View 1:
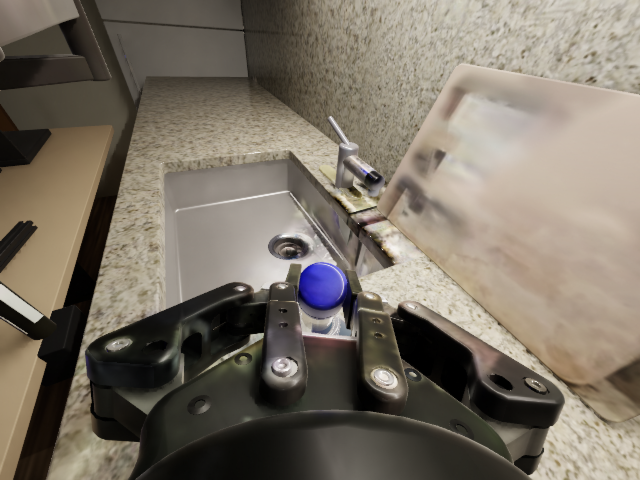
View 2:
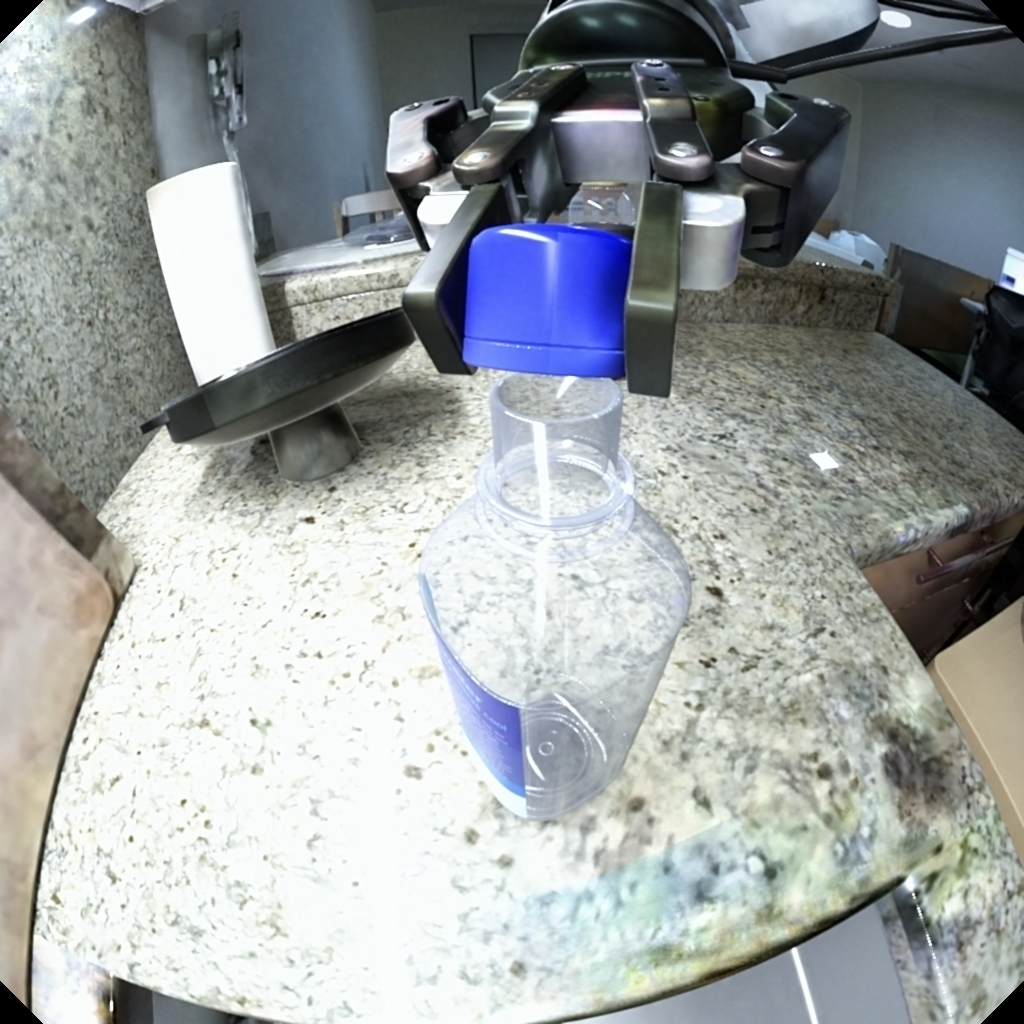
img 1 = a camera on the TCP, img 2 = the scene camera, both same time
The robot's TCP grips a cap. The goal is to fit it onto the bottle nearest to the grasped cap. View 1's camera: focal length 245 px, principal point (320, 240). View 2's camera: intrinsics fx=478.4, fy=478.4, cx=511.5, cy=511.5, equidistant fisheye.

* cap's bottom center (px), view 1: (320, 296)
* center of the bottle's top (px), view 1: (318, 303)
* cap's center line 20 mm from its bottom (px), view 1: (322, 285)
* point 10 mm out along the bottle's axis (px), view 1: (319, 294)
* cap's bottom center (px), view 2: (549, 364)
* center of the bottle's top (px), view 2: (556, 391)
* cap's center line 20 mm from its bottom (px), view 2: (557, 254)
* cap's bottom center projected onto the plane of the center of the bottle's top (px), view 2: (549, 394)
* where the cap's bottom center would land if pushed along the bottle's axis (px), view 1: (320, 301)
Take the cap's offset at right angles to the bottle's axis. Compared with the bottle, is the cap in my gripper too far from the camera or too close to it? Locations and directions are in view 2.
It's too close to the camera.
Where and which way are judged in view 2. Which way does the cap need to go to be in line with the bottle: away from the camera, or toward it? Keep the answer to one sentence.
It needs to go away from the camera.
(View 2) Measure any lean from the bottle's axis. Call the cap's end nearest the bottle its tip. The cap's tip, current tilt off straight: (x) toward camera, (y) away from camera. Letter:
x
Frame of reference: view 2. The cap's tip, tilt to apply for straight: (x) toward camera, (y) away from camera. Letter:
y
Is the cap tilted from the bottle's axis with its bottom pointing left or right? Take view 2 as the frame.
left
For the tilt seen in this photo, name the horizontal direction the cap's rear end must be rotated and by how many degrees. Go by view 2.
Left, 4°
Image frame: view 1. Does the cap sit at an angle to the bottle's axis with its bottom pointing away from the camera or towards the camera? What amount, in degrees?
away, 17°
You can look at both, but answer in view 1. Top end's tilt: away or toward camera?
toward
